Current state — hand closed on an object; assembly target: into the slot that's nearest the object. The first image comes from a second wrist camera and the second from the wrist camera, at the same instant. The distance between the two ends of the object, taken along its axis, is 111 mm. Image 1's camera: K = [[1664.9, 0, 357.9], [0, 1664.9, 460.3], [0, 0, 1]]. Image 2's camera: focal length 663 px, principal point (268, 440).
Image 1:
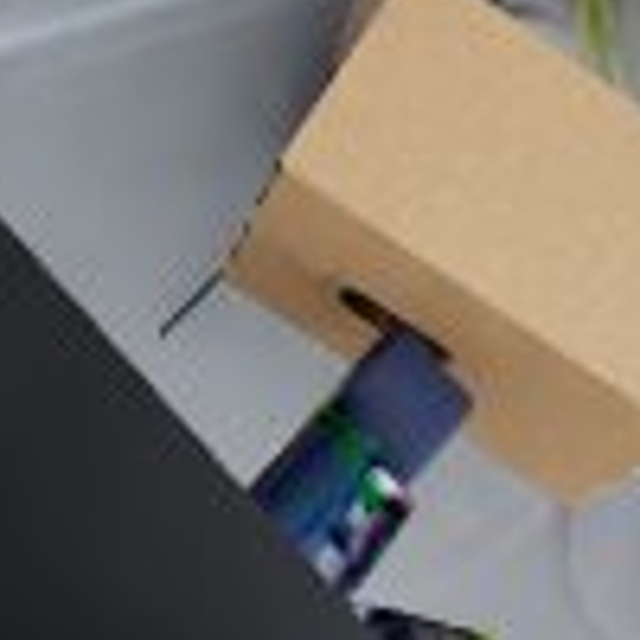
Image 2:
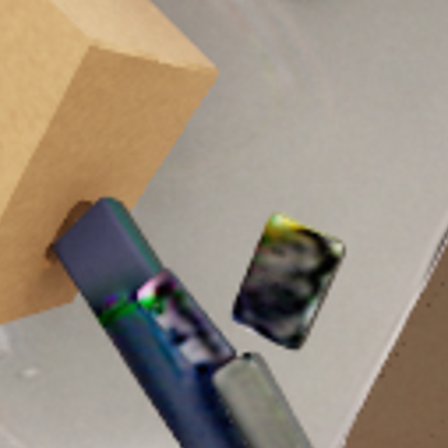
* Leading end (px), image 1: (433, 366)
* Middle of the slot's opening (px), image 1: (396, 328)
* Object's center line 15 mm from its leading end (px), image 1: (359, 450)
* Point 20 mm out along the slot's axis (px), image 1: (312, 464)
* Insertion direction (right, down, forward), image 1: [0.49, -0.81, 0.31]
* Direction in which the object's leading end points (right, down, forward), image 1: [0.59, -0.66, 0.47]
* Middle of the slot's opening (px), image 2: (65, 235)
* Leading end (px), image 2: (83, 219)
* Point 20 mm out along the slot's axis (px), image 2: (148, 316)
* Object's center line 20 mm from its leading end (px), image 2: (147, 321)
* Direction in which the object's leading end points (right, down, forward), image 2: [-0.53, -0.85, 0.03]
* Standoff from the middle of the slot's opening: 2.5 mm
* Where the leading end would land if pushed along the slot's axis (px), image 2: (72, 209)
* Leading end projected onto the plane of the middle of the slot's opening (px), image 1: (443, 349)
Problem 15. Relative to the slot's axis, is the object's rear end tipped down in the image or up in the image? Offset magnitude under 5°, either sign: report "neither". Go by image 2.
Down
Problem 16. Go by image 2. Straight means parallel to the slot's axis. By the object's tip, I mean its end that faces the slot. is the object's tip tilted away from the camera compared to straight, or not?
yes
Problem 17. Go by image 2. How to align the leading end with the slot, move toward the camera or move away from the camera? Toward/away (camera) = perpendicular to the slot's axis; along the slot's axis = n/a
Away
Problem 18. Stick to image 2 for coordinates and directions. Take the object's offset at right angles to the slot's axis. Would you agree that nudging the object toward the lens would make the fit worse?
Yes
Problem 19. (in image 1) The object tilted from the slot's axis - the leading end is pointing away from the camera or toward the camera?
Away
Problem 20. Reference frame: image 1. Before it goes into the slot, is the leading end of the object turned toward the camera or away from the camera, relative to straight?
away
